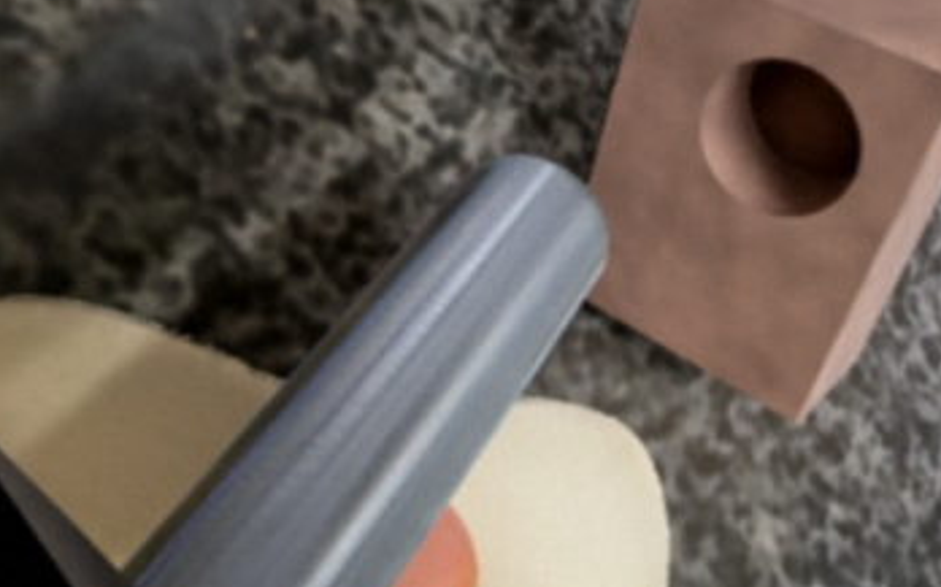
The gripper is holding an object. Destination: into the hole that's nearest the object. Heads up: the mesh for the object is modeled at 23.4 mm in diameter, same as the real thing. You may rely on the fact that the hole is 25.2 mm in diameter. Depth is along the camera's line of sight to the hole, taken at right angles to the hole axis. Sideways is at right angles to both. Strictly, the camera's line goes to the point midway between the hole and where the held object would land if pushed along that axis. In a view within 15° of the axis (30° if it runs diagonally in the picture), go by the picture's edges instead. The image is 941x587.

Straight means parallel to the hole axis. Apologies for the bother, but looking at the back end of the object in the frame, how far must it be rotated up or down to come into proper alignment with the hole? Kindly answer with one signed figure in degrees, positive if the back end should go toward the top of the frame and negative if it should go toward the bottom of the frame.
+11°
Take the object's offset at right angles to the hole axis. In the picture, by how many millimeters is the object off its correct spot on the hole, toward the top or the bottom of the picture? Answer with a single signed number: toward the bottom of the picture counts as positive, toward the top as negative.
-11.0 mm
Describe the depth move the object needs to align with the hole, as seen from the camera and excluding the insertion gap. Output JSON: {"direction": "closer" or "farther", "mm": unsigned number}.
{"direction": "closer", "mm": 14.2}
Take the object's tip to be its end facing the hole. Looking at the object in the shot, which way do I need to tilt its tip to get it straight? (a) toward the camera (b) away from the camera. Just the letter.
a
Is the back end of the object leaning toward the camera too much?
Yes
